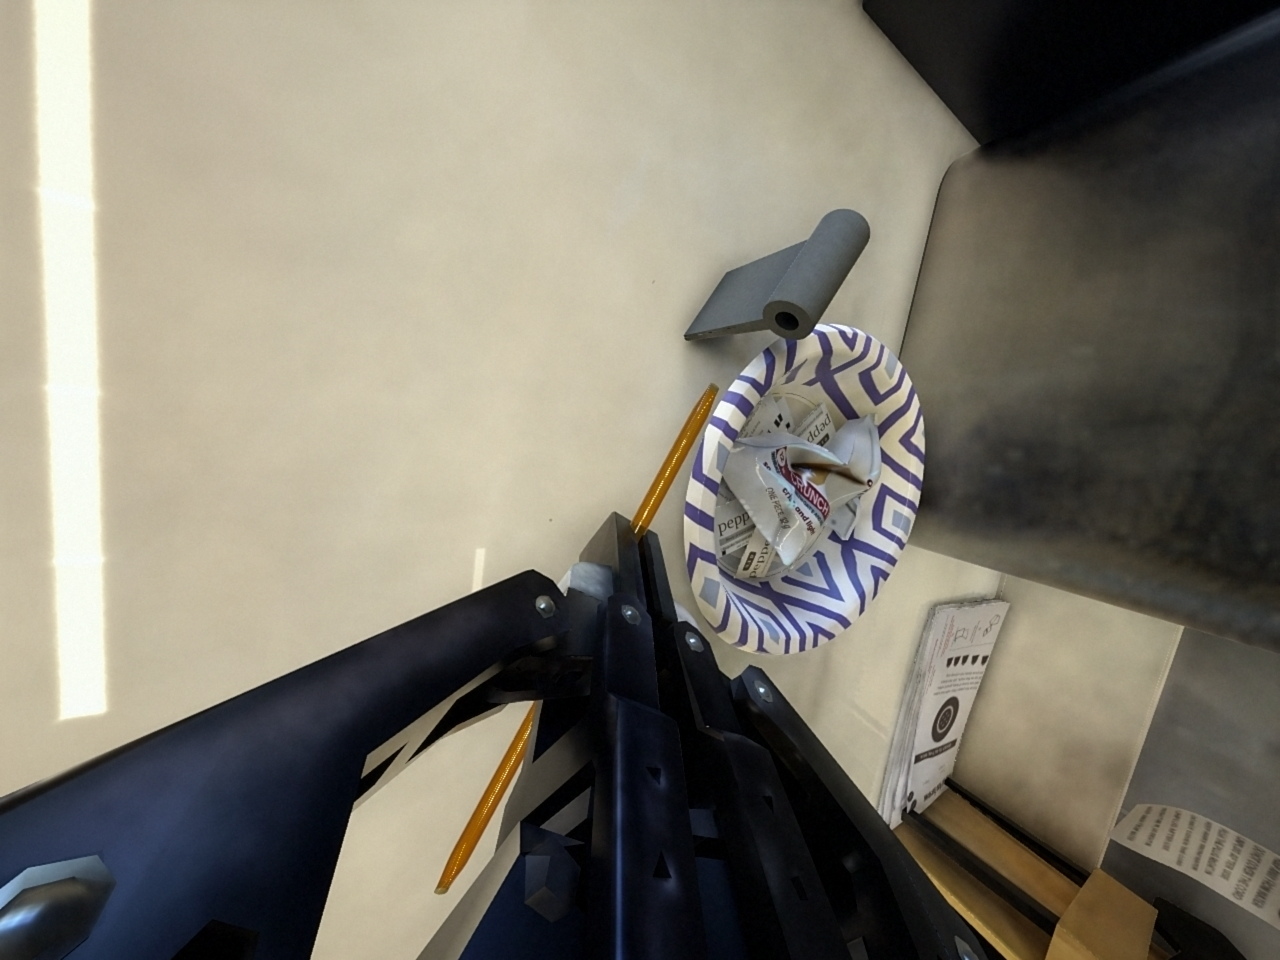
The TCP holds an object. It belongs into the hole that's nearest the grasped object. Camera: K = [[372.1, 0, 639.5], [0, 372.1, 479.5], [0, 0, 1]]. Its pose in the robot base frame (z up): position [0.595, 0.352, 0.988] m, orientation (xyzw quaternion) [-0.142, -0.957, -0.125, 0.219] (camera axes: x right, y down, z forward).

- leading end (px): (715, 385)
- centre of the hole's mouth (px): (786, 321)
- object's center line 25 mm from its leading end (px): (678, 453)
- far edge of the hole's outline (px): (781, 328)
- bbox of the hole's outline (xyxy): [775, 311, 798, 330]
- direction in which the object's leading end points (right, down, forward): [0.48, -0.87, 0.07]
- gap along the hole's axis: 27 mm
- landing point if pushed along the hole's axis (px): (758, 318)

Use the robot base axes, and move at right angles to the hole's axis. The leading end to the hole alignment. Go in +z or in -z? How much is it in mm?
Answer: 9 mm +z

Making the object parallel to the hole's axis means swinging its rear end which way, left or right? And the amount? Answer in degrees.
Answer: 4° left

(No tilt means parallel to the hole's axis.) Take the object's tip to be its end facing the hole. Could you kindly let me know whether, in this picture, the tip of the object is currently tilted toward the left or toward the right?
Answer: The tip is tilted toward the left.

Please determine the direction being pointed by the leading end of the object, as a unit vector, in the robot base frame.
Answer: [-0.73, -0.69, 0.00]

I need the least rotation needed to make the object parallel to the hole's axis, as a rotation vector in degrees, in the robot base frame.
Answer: [0, 0, -5]

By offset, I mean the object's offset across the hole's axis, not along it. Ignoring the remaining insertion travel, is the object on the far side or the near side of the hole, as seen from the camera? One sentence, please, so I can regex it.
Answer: It is on the far side.

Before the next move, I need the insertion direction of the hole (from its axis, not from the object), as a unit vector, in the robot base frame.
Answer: [-0.79, -0.62, 0.00]

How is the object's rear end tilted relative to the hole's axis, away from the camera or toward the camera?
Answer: away
